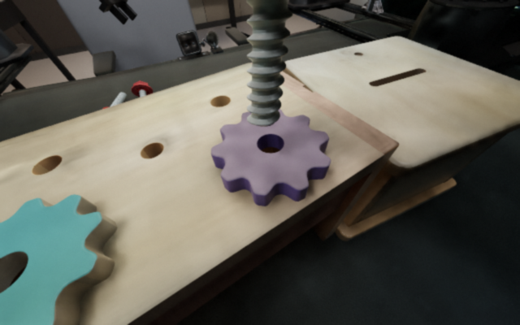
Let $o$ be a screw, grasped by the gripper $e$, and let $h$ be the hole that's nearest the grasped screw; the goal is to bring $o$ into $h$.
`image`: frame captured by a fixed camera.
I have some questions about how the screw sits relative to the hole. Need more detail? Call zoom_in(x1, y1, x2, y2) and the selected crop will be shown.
zoom_in(120, 0, 370, 250)
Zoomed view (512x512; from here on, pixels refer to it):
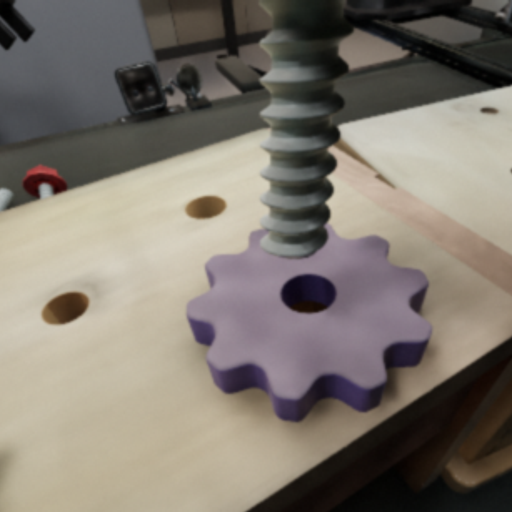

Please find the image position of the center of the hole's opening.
(308, 292)

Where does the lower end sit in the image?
(290, 248)

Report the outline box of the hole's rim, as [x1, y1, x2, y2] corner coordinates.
[280, 274, 336, 312]

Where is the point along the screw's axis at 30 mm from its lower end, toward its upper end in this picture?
(302, 34)

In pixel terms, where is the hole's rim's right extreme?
(336, 291)

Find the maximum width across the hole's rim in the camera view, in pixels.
55 px

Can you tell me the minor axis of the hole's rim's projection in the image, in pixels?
39 px

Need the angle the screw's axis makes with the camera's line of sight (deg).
61.2°

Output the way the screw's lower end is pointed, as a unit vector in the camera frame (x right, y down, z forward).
[-0.04, 0.75, 0.66]

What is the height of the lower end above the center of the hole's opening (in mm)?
16.7 mm

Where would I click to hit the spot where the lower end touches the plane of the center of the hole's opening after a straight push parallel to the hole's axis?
(293, 313)

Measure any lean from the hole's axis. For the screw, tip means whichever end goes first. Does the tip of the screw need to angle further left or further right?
Further right

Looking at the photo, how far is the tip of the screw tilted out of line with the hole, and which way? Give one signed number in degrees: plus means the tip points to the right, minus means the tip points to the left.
-5.2°

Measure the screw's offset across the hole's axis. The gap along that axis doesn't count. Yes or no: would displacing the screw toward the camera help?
No

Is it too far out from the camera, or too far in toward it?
Too far in toward the camera, 5.9 mm.

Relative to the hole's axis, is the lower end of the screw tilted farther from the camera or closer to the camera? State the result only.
Closer

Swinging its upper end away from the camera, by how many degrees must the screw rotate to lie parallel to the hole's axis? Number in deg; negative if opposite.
-9.4

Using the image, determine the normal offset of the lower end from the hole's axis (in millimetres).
6.8 mm
